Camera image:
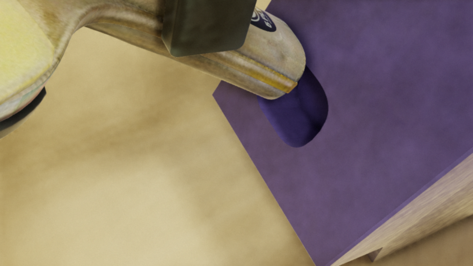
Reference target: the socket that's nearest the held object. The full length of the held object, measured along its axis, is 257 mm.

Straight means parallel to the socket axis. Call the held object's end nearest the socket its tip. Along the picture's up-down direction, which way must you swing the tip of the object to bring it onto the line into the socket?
Upward
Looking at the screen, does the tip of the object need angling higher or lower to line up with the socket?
Higher
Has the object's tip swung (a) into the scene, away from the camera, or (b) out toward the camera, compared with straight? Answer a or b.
a
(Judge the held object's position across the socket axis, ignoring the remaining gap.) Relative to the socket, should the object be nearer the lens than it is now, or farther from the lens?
Nearer
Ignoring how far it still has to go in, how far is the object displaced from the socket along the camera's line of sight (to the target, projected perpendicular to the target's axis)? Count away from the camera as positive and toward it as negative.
+6.5 mm
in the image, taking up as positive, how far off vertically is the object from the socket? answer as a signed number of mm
+15.4 mm
